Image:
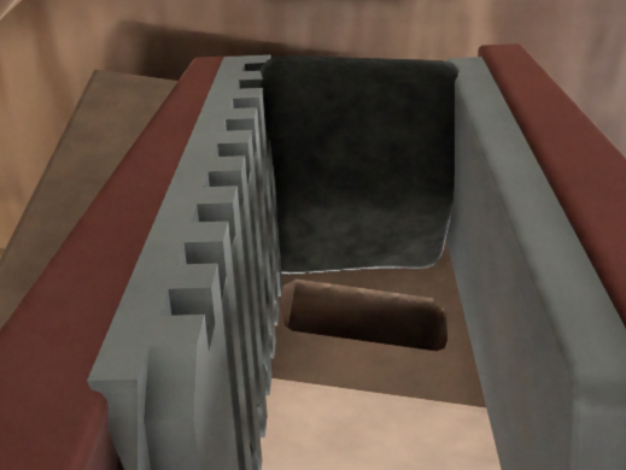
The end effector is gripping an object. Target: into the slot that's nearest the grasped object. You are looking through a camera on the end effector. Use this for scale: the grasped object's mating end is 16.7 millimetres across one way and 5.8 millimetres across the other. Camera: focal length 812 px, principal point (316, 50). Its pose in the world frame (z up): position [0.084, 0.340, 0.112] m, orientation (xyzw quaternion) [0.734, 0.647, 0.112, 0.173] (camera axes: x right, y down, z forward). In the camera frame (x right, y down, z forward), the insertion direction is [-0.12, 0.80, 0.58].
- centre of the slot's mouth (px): (364, 314)
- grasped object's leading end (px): (355, 261)
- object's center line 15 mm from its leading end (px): (363, 130)
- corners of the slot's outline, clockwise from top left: (284, 277), (445, 299), (448, 353), (277, 329)
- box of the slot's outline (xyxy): [277, 277, 448, 353]
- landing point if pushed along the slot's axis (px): (339, 331)
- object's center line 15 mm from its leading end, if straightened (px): (382, 142)
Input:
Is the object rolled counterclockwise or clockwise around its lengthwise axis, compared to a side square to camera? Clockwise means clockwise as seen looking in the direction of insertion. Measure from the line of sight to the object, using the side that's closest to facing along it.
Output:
counterclockwise
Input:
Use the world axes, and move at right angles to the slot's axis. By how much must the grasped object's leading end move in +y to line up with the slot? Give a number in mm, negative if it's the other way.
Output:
+2.5
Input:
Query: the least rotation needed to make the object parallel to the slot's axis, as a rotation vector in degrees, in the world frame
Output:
[0, 5, -6]
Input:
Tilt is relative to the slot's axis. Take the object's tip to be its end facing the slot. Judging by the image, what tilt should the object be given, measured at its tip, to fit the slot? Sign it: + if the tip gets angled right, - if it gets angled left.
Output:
-7°
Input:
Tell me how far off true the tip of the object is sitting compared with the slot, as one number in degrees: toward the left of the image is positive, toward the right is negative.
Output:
-7°
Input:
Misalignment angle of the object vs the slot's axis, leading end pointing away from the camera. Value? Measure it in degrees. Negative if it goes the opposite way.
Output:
-4
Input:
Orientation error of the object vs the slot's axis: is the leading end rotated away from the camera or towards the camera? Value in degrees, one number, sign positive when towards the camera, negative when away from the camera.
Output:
+4
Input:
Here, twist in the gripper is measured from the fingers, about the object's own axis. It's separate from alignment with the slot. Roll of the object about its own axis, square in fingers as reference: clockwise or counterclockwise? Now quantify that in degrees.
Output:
1° counterclockwise
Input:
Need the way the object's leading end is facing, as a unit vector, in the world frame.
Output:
[0.98, -0.17, -0.12]
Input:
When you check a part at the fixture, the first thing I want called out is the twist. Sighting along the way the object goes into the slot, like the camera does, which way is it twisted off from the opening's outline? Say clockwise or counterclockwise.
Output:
counterclockwise
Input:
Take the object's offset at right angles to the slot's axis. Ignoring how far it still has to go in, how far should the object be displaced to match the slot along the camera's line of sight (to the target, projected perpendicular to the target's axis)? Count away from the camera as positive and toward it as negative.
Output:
+2.8 mm
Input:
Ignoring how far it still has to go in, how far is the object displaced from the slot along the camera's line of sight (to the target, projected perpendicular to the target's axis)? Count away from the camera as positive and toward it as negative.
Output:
-2.8 mm
